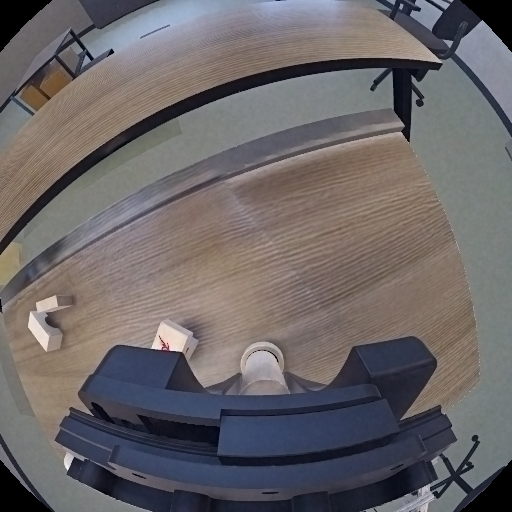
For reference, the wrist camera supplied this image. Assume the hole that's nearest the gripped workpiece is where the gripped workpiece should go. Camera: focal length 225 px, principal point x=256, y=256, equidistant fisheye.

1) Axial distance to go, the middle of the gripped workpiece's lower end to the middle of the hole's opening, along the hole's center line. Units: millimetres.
Unclear from this far: about 0 to 22 mm. A closer look would help.
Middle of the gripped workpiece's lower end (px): x=261, y=365
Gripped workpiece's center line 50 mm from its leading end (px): x=262, y=381
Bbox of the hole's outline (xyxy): [244, 349, 279, 380]
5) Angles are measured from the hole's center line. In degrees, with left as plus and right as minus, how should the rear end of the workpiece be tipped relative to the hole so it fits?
+2°
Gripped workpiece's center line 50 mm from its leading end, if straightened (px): x=259, y=388
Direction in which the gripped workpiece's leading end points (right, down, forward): [0.01, 0.24, 0.97]
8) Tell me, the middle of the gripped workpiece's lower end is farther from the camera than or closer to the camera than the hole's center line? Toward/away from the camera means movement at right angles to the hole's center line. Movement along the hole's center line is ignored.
Closer
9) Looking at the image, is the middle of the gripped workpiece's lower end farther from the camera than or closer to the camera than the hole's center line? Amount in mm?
Closer, 2 mm
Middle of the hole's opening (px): x=262, y=365
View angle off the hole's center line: 21°
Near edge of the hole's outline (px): x=263, y=349
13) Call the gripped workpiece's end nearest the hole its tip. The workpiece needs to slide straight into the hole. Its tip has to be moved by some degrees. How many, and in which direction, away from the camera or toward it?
7 degrees, toward the camera.
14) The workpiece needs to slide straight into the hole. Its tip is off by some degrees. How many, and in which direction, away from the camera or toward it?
7 degrees, away from the camera.
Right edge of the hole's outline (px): x=279, y=367
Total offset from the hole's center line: 2 mm
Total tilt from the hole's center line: 7°
